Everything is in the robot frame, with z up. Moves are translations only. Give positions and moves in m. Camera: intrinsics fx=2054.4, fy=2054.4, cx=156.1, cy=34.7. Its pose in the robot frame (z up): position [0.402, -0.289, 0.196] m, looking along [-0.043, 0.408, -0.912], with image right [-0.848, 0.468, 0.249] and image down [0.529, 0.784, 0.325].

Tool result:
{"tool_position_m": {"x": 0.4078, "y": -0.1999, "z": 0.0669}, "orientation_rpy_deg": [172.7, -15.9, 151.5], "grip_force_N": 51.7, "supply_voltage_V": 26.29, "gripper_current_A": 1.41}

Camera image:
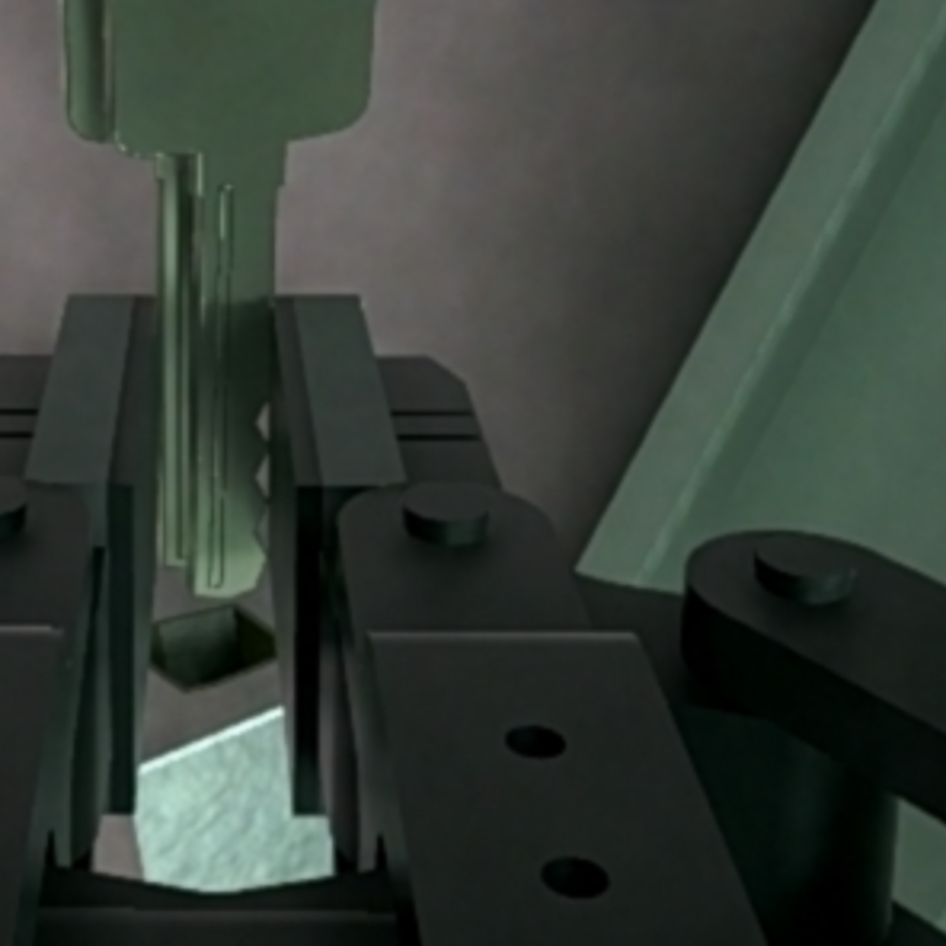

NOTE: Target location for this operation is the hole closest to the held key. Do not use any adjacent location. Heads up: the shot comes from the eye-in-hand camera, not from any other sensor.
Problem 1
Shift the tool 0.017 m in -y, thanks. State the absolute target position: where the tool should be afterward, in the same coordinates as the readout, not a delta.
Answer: {"x": 0.4078, "y": -0.2169, "z": 0.0669}
